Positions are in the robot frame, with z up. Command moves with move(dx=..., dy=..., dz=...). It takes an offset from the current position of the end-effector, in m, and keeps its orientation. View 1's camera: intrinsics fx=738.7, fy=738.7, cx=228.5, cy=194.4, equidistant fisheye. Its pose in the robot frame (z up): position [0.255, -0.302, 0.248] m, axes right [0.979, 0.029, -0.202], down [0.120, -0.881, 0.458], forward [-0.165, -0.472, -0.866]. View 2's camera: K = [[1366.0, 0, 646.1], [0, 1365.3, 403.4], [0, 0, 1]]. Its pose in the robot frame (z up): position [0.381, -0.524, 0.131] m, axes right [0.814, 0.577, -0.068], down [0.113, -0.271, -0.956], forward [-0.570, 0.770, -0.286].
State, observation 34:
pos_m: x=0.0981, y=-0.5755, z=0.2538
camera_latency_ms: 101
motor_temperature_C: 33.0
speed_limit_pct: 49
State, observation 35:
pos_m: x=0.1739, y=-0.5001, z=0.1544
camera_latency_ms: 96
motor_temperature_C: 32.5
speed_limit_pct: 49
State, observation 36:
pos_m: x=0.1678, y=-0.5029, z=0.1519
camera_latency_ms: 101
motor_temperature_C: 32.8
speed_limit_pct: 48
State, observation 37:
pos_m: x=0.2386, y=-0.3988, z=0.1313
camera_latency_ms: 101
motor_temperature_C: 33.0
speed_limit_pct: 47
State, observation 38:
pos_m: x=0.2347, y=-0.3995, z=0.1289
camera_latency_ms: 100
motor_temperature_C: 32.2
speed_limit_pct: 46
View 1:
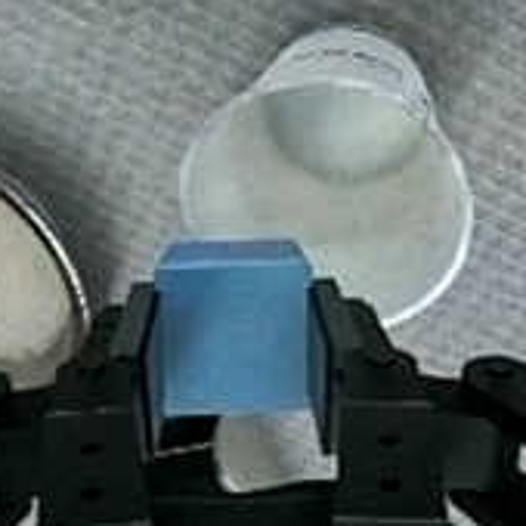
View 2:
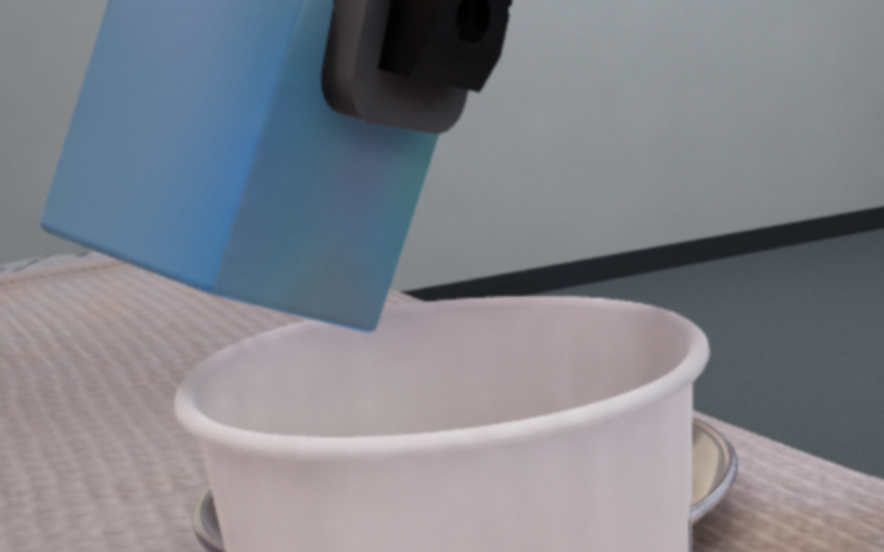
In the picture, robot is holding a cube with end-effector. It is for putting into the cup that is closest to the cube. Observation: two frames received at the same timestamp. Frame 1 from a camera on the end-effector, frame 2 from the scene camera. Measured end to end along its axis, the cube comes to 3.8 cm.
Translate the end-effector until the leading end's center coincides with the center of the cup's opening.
move(dx=0.0197, dy=0.0199, dz=-0.0141)

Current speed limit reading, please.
46%

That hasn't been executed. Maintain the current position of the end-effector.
move(dx=0.0000, dy=0.0000, dz=0.0000)
